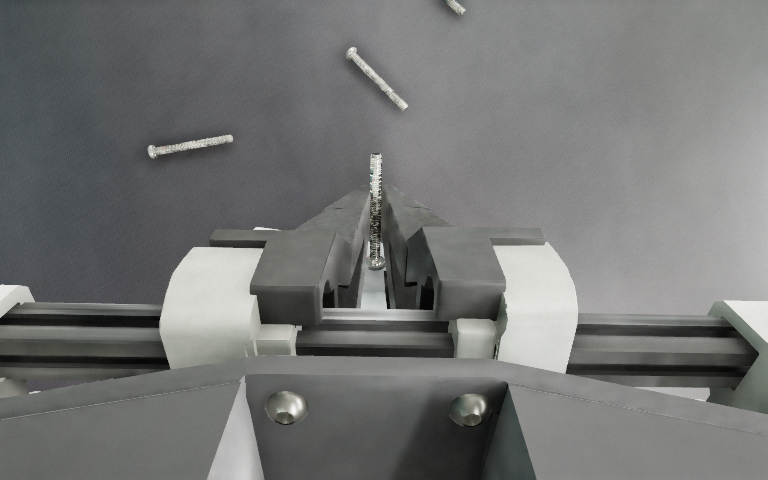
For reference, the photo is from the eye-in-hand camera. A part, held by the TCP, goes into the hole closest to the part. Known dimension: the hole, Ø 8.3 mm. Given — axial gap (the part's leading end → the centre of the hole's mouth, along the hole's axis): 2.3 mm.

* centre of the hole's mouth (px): x=374, y=264
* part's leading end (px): x=374, y=265
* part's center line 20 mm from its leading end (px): x=375, y=216
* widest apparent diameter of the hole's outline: 22 px
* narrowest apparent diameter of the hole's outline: 11 px
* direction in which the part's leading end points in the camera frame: [-0.02, 0.89, 0.46]
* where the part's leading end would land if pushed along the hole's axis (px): x=374, y=270
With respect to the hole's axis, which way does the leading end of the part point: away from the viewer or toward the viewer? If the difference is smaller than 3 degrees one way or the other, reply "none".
none
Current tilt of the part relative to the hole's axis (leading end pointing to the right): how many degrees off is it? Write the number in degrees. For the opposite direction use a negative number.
0
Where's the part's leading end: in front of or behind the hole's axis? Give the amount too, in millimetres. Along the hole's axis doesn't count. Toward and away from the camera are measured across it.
in front, 4.0 mm
